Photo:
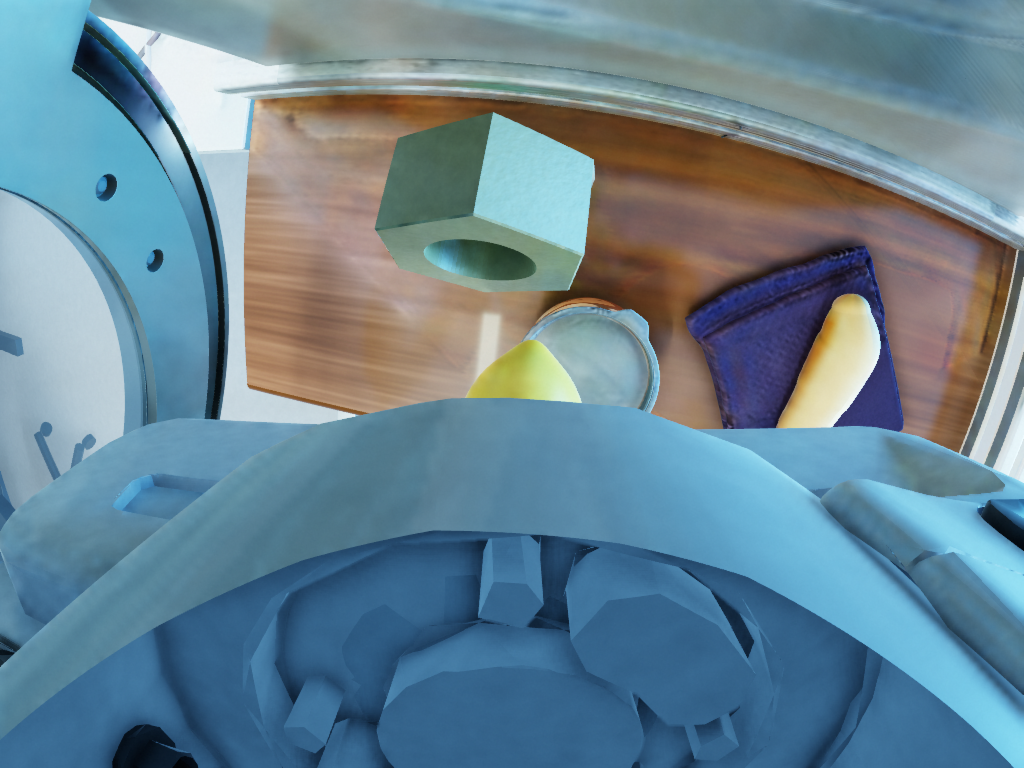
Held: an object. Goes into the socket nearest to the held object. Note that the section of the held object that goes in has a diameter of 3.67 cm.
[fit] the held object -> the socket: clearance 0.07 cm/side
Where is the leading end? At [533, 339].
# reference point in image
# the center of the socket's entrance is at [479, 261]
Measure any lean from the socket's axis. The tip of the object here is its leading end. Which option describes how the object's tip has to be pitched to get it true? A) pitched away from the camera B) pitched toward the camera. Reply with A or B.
A
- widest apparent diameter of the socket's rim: 114 px
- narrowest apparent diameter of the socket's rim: 37 px
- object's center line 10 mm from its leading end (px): [529, 370]
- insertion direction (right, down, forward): [0.14, -0.98, 0.10]
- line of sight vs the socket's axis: 71°
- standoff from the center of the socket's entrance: 24 mm
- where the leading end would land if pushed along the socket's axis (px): [542, 269]
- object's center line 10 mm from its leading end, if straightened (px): [529, 370]
